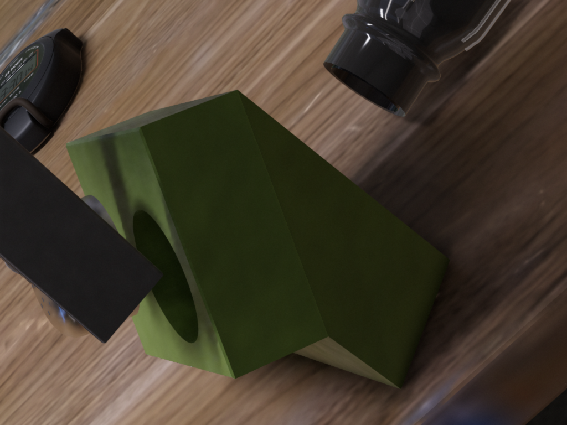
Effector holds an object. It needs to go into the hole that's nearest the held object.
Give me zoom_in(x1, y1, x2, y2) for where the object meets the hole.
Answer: zoom_in(0, 40, 350, 390)
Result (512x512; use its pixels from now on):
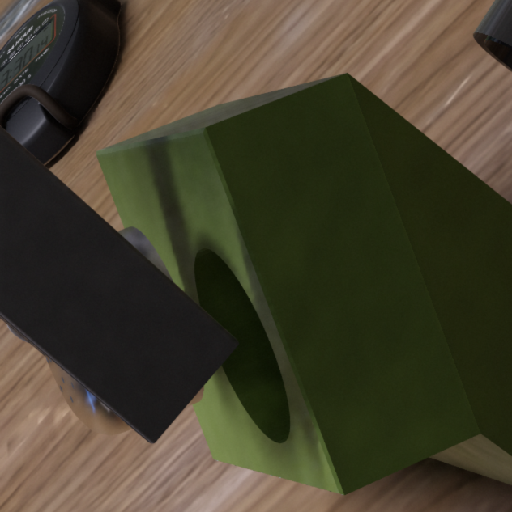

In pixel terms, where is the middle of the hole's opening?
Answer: (241, 346)

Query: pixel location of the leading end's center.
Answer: (163, 314)

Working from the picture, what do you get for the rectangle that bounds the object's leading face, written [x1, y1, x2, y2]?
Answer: [124, 226, 204, 402]

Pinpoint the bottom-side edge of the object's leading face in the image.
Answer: (198, 401)

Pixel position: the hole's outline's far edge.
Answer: (217, 354)

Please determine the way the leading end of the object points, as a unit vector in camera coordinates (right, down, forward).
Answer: [0.87, -0.35, 0.33]

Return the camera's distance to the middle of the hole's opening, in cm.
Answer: 42.0 cm

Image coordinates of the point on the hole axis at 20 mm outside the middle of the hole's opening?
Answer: (140, 388)

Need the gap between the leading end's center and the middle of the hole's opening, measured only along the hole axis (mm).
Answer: 11.4 mm

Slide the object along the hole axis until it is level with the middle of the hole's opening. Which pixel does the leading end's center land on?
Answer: (221, 290)

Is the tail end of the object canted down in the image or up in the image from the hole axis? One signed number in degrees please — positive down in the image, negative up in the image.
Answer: -1

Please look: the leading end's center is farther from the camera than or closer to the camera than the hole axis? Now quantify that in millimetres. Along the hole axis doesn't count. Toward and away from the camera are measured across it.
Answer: Closer, 1.9 mm
